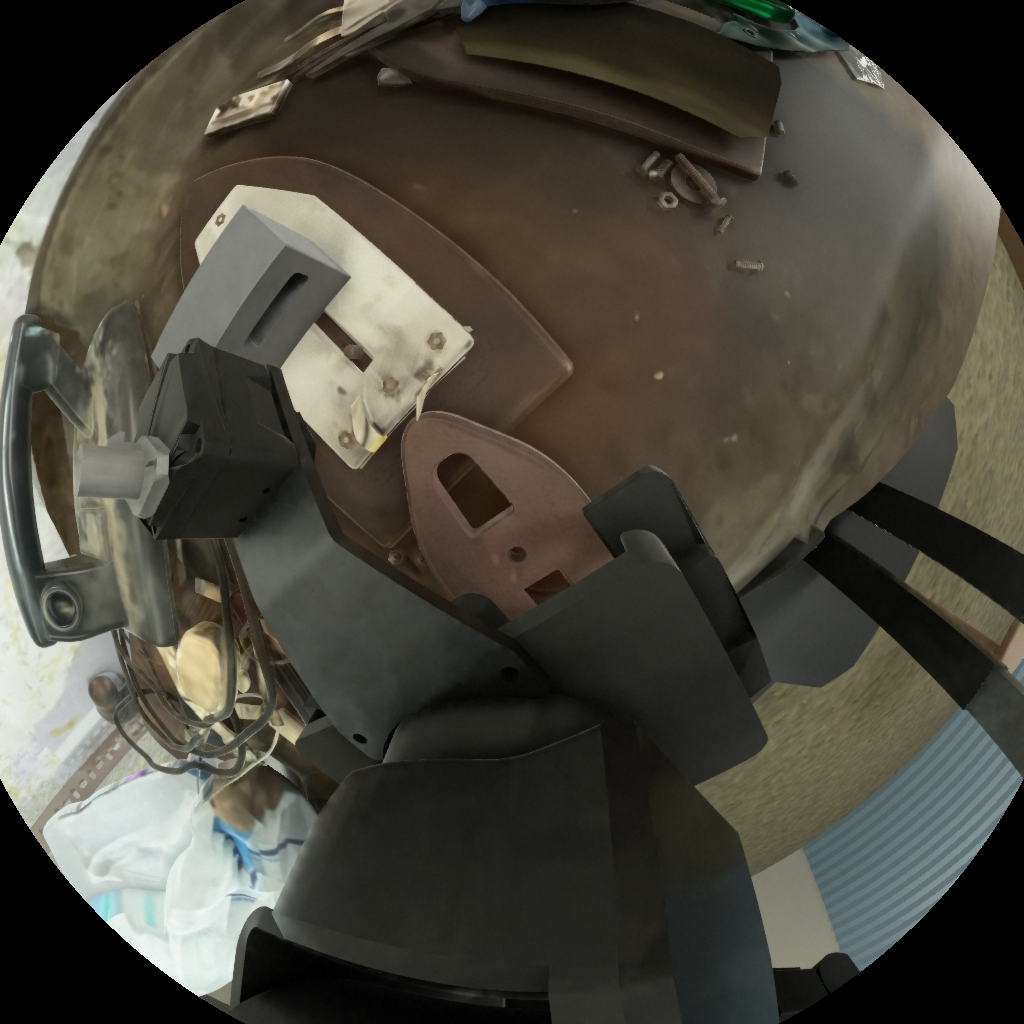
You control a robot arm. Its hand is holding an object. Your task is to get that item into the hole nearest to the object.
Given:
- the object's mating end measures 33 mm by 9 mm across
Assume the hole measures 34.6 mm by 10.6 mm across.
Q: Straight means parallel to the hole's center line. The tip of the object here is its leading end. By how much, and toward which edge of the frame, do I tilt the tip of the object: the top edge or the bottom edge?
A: 7° toward the bottom edge

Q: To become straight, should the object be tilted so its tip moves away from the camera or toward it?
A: It should be tilted so its tip moves away from the camera.

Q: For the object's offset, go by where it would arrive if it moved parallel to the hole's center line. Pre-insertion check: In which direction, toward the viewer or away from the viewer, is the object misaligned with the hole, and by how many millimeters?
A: Away from the viewer, 18.7 mm

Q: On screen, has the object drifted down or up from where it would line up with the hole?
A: Up

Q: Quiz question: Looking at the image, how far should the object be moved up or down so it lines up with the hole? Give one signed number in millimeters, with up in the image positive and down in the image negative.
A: -9.5 mm

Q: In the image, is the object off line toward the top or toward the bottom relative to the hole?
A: Toward the top
